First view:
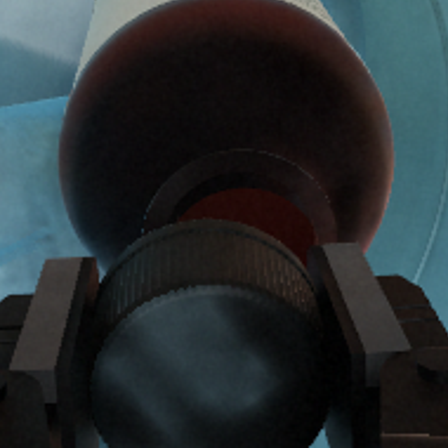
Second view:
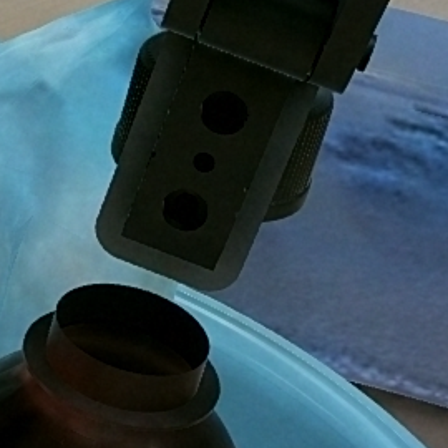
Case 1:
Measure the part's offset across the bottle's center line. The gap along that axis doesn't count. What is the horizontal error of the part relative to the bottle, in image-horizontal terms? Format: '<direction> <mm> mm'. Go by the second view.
right 4 mm

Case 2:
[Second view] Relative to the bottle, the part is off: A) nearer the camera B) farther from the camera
B
